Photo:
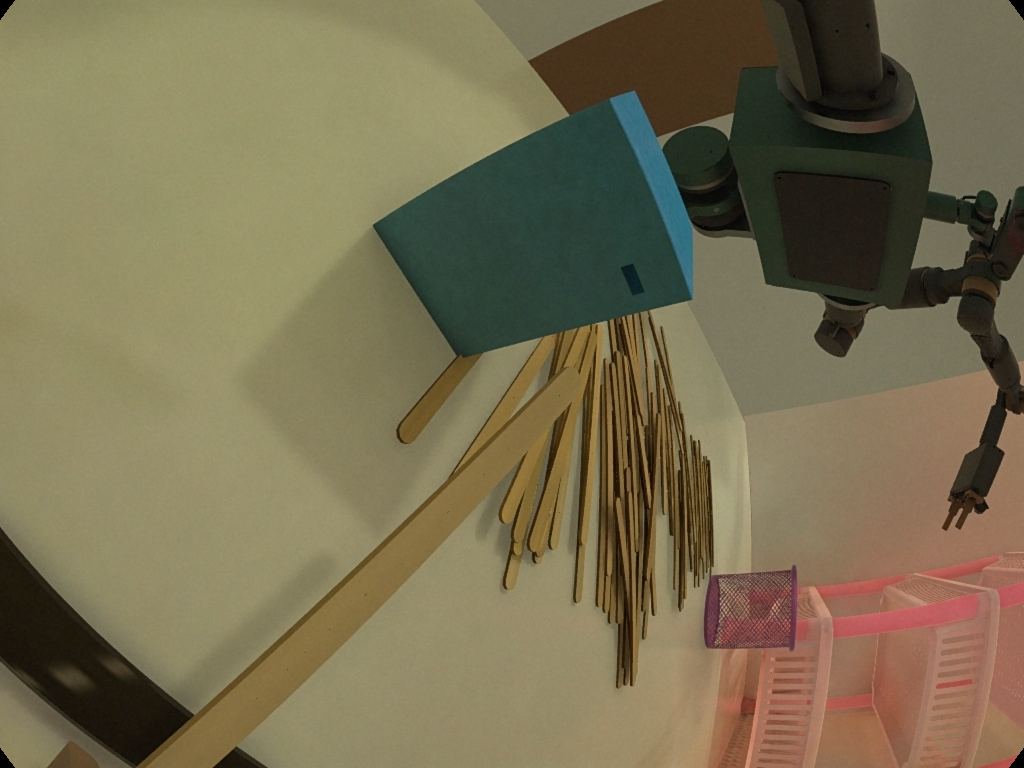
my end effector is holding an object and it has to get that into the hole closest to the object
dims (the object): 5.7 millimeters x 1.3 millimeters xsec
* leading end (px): (576, 374)
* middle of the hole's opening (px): (632, 279)
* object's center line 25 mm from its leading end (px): (497, 457)
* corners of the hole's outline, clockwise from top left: (620, 267), (633, 263), (644, 292), (632, 295)
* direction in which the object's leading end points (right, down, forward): [0.56, -0.50, 0.66]
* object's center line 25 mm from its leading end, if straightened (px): (533, 480)
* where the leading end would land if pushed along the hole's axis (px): (603, 301)
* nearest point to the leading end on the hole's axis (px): (612, 350)

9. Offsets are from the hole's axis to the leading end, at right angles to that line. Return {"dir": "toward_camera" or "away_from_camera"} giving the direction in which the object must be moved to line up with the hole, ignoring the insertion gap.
{"dir": "toward_camera"}

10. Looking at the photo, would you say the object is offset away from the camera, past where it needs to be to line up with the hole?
Yes

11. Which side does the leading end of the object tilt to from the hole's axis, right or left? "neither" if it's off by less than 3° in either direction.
right

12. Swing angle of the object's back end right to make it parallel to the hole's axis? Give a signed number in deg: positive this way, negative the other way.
+14

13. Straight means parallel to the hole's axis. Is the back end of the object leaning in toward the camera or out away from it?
toward
